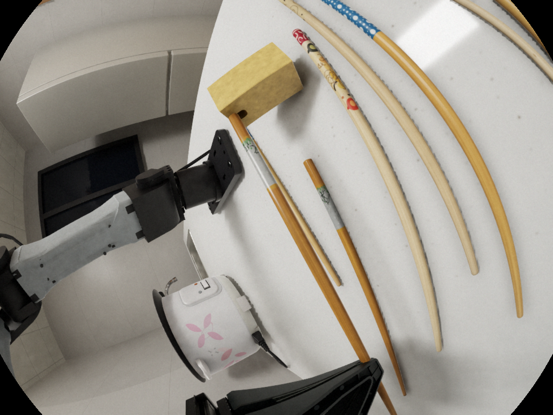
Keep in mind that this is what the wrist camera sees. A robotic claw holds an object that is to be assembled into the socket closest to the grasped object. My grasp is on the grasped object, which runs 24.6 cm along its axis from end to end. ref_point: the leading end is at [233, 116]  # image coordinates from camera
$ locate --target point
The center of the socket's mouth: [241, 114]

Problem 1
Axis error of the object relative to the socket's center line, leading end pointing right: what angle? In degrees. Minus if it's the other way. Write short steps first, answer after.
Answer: Leading end at [233, 116]
50 mm back along its center line: [267, 178]
If it were straight, that would be at [267, 177]
The difference has a component of 0.7 px left
At about 1.81 px/mm, that's 0.7 / 1.81 = 0.4 mm
Its tail end leans asin(0.4 / 50) = 0° that way
So: 0

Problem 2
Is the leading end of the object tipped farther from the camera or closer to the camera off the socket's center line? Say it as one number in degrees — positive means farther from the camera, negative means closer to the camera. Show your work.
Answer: If it were straight, the object would be seen about 50° from end-on
It's seen about 50° from end-on
Its tail end leans 50 - 50 = 0°
So: 0

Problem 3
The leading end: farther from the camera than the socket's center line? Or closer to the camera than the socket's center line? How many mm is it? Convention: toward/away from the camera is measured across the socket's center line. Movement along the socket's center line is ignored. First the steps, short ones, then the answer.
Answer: Leading end at [233, 116], socket at [241, 114]
Gap along the axis ≈ 2.2 mm
Pushed straight in, it lands at [232, 114]
Its miss has a component of 5.2 px closer to the camera
Scale that way ≈ 0.94 px/mm
Offset = 5.2 / 0.94 = 5.5 mm
So: 5.5 mm closer
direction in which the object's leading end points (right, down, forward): [-0.46, -0.86, 0.22]
